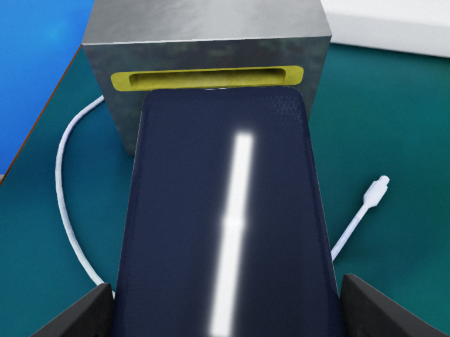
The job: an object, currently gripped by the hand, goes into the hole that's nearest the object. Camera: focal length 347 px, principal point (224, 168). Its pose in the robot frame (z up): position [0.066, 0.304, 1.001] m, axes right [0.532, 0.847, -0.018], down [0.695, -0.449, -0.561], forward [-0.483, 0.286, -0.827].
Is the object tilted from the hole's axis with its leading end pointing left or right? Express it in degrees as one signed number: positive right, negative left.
1
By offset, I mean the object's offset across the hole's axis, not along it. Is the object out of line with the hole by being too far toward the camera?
No
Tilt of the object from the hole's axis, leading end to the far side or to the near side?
near side
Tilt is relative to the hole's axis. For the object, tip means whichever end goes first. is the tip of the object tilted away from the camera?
no
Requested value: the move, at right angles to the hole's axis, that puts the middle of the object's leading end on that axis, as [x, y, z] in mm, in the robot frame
[-3.5, -6.1, 2.2]
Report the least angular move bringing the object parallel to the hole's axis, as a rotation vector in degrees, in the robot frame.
[-1, -2, 1]
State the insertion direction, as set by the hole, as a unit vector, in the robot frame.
[-0.87, 0.50, 0.00]
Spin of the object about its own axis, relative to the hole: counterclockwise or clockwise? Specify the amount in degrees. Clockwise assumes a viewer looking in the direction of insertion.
0 degrees
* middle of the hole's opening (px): (207, 78)
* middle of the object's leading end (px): (223, 91)
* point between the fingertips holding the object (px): (225, 294)
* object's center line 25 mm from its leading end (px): (223, 134)
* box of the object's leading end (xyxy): [149, 83, 296, 99]
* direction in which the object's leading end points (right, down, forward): [-0.01, -0.85, 0.52]
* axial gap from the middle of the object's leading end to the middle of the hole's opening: 6.9 mm
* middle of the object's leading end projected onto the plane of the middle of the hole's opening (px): (222, 81)
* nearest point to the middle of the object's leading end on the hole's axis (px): (207, 88)
